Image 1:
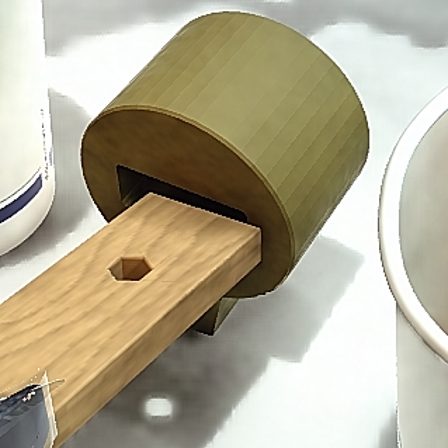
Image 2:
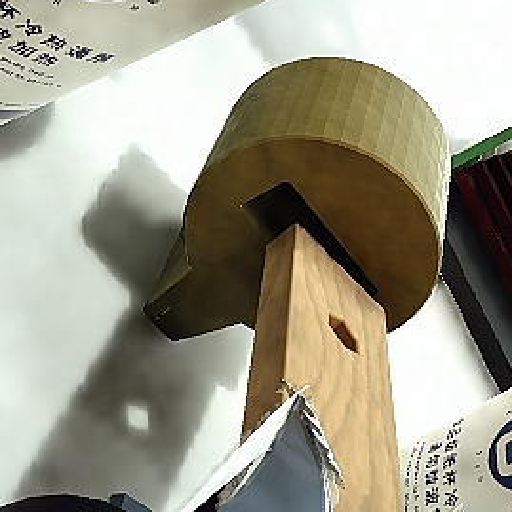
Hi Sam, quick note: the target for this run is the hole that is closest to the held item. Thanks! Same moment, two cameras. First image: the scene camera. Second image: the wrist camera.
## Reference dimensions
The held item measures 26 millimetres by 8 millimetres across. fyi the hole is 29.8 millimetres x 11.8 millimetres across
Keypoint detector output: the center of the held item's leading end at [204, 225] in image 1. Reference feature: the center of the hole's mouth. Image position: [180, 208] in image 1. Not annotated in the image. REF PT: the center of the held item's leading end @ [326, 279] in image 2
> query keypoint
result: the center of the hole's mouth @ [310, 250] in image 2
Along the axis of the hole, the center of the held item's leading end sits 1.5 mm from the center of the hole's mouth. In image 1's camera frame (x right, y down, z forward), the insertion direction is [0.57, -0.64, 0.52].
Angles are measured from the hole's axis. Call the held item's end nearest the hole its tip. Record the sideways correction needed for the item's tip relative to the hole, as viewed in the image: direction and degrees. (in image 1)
Left, 9°
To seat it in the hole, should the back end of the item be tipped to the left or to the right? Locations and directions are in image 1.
right
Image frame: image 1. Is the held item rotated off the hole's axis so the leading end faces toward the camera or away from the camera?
Away
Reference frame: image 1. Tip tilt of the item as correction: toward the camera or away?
As correction, the tip should be tilted 10° toward the camera.
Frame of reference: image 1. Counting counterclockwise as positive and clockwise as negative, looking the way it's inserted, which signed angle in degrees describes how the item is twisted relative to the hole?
6°
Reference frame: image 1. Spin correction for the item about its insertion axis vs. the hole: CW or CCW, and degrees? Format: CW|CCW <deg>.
CW 6
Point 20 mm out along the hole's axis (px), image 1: [125, 275]
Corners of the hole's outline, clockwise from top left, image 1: [115, 163], [246, 213], [247, 254], [121, 204]
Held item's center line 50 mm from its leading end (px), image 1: [36, 363]
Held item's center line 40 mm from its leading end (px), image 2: [325, 401]
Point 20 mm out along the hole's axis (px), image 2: [290, 318]
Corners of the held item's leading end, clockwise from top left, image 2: [264, 245], [296, 220], [386, 311], [355, 334]
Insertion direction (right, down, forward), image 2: [0.10, -0.55, 0.83]
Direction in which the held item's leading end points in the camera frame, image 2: [-0.06, -0.41, 0.91]
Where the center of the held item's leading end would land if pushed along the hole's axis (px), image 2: [328, 274]
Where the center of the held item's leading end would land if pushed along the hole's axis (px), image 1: [208, 220]
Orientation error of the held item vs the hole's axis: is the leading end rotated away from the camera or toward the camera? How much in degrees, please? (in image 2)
Away, 12 degrees
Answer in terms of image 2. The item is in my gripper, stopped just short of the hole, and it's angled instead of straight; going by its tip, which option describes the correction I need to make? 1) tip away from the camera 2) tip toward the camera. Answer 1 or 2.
2
